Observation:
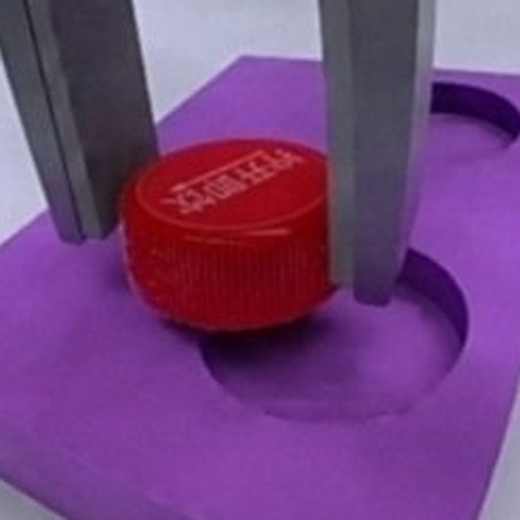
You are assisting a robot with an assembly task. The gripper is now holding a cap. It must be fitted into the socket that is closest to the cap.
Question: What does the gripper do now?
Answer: Tilt the cap's upper end 3° to the left and 5° toward the viewer, pivoting on its leading end. Move the cap 12 mm to the right and 7 mm toward the viewer. Then guide it straight in.
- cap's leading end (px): (239, 262)
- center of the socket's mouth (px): (332, 315)
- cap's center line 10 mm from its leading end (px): (235, 196)
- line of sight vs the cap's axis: 56°
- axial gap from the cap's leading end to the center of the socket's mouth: 5 mm
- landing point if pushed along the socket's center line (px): (243, 290)
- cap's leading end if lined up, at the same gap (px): (332, 286)
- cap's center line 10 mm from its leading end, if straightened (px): (231, 200)
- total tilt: 6°
